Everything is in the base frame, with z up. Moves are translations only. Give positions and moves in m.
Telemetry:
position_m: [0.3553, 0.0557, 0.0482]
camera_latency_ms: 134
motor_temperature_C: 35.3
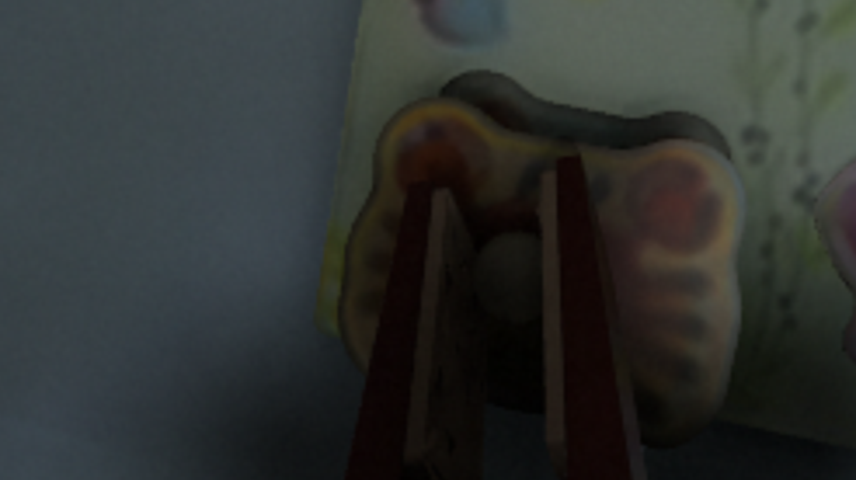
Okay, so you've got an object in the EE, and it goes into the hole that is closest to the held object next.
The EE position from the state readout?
[0.3553, 0.0557, 0.0482]
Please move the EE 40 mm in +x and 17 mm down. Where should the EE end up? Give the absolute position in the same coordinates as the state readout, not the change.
[0.3953, 0.0557, 0.0312]
